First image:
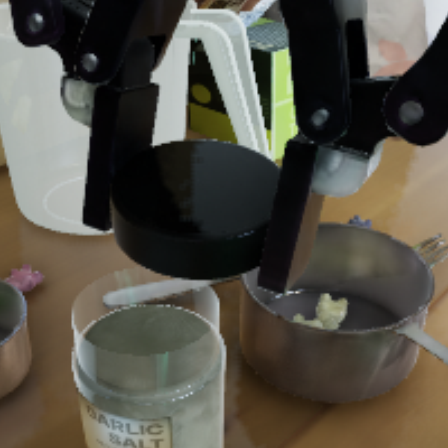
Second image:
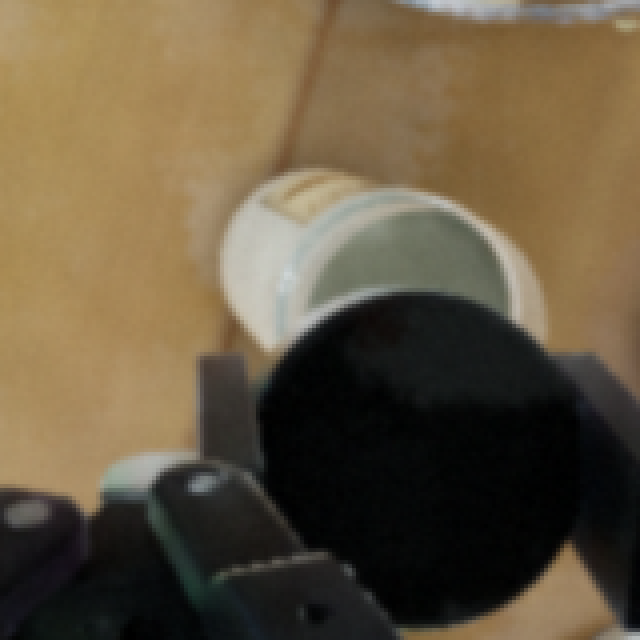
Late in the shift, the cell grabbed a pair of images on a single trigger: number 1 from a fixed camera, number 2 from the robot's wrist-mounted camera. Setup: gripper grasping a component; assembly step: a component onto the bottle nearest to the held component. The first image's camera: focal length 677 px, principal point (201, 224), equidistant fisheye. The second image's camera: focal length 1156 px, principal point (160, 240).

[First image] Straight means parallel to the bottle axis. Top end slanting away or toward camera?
toward
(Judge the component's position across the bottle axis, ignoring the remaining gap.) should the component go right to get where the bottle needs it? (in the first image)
no
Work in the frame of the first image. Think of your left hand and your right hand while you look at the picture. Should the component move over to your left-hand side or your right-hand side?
It should move over to the left-hand side.
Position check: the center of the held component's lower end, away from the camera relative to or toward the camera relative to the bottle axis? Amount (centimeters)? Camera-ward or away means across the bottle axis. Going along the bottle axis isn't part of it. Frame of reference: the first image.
away, 0.43 cm
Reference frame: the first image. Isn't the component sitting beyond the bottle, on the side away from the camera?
Yes
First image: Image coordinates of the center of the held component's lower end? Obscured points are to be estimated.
(199, 222)
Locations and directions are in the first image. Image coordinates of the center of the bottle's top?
(148, 343)
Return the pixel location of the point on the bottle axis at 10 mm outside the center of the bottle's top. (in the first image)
(145, 315)
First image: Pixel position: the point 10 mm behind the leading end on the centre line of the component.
(200, 190)
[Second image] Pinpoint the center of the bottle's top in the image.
(402, 318)
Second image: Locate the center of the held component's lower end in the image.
(398, 445)
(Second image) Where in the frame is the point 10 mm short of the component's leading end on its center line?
(414, 458)
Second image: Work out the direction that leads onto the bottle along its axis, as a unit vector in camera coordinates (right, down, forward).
[-0.08, -0.11, 0.99]
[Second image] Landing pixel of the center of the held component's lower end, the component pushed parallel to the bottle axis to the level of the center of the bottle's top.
(338, 385)
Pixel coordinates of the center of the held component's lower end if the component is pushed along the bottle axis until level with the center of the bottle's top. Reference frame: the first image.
(201, 332)
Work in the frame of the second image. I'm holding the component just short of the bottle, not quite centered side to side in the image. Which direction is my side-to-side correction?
Rightward.
